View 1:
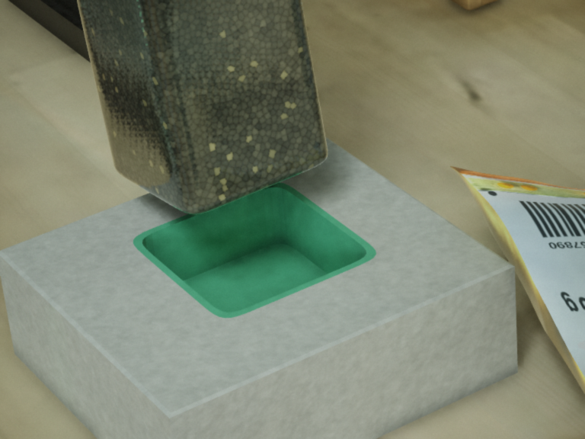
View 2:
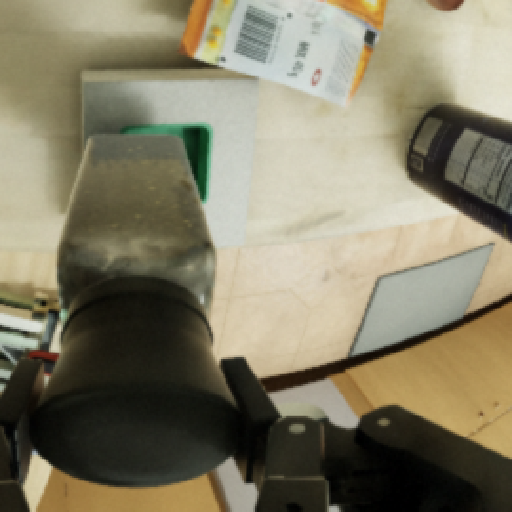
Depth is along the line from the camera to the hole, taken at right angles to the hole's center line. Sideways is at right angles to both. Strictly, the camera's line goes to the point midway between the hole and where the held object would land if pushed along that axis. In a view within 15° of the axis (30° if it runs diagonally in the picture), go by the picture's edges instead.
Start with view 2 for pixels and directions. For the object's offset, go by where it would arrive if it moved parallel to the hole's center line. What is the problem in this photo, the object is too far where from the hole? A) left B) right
A

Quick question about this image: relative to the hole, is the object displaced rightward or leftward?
It's displaced leftward.

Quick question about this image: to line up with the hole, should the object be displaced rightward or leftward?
It should be displaced rightward.

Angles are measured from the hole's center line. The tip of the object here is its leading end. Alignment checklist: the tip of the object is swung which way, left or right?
right

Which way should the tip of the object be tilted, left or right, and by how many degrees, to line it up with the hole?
Left, 8 degrees

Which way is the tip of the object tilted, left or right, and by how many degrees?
Right, 8 degrees

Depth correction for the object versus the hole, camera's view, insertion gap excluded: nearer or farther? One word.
farther

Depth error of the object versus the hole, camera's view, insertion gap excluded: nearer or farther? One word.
nearer
